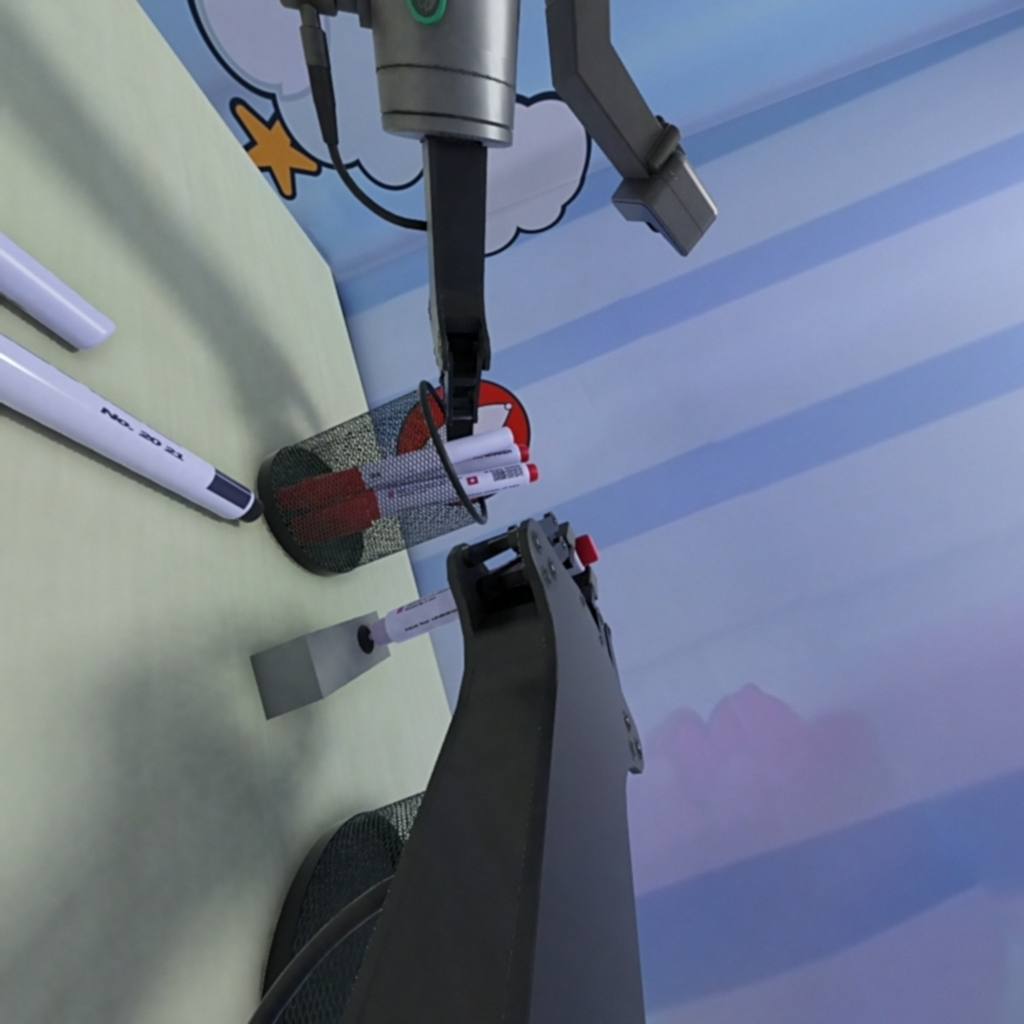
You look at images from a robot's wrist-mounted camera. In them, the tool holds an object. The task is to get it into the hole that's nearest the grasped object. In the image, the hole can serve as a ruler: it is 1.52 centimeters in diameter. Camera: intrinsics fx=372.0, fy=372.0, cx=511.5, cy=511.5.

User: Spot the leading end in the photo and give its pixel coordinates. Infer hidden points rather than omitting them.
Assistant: [370, 637]

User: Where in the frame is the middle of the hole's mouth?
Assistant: [365, 639]

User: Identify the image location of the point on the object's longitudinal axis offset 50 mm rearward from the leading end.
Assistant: [452, 603]

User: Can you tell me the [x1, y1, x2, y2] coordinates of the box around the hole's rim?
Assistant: [357, 624, 374, 654]

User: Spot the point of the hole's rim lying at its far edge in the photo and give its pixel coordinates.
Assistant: [373, 636]

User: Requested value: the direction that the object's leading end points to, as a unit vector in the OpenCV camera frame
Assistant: [-0.89, 0.40, 0.22]

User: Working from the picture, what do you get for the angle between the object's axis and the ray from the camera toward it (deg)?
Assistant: 52 degrees

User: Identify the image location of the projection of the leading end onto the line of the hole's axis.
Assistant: [368, 638]

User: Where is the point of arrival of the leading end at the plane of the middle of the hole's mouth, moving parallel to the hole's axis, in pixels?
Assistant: [367, 638]

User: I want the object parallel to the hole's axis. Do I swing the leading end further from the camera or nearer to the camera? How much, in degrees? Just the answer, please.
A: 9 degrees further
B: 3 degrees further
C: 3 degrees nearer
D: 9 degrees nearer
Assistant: D

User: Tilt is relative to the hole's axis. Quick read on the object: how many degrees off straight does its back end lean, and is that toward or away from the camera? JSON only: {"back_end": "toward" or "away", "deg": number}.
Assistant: {"back_end": "toward", "deg": 9}

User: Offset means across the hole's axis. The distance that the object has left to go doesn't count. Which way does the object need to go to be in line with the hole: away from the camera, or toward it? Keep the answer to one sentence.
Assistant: It needs to go toward the camera.

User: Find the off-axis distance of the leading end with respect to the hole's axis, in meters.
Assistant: 0.0019 m
